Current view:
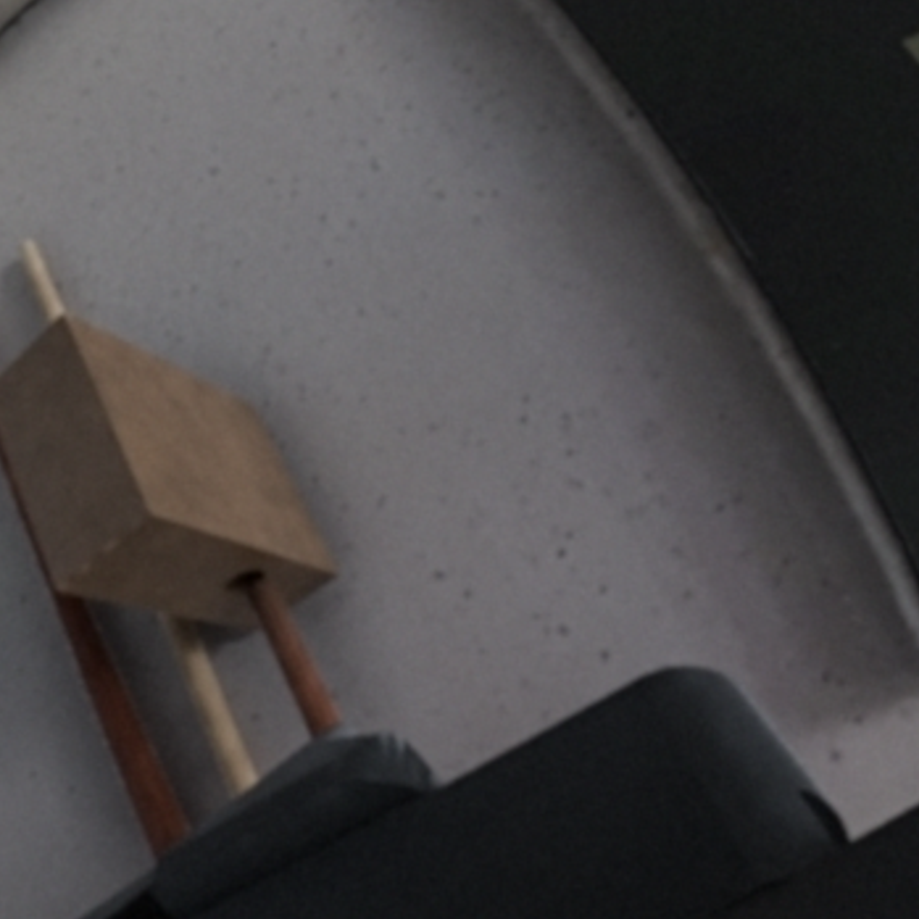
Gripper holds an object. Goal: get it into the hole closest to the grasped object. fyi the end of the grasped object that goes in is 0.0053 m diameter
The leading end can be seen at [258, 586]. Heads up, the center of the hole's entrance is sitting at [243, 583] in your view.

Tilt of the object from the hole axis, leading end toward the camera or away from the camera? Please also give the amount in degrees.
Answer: 1° toward
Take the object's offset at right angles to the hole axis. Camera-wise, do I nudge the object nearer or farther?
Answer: nearer
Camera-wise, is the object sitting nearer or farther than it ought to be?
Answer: farther
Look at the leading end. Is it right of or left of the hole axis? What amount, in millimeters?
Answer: 1.9 mm right
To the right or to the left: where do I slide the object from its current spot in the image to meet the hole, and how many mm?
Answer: To the left, 1.9 mm
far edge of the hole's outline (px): [248, 592]
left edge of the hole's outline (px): [221, 593]
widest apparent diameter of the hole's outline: 48 px
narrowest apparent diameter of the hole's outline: 20 px
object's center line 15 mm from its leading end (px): [298, 669]
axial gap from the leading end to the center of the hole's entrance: 0.8 mm
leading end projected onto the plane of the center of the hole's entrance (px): [256, 582]
